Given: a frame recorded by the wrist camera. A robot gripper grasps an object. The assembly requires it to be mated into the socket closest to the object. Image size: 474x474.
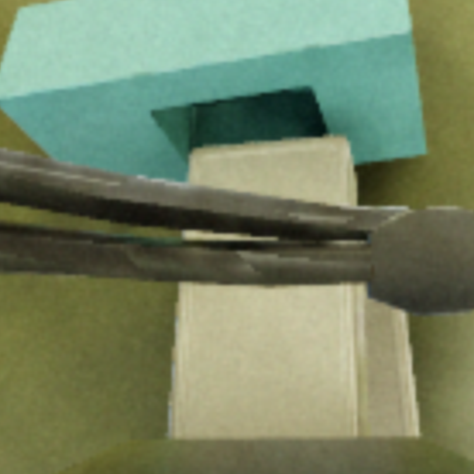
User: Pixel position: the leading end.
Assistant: [276, 161]
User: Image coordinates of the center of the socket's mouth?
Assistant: [244, 128]
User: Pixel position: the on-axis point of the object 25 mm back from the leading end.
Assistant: [276, 239]
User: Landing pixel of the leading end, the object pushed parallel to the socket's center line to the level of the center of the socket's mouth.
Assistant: [277, 143]
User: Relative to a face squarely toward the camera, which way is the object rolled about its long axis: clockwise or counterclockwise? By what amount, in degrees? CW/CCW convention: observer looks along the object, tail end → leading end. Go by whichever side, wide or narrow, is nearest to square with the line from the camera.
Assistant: 11° counterclockwise
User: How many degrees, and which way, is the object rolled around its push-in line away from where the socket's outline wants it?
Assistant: 4° clockwise.
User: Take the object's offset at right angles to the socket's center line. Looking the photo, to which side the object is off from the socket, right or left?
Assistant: Right
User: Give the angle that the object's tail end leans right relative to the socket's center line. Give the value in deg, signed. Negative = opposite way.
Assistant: 0
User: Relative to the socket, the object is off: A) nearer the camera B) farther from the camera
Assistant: B
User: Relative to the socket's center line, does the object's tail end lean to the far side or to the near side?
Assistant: Far side
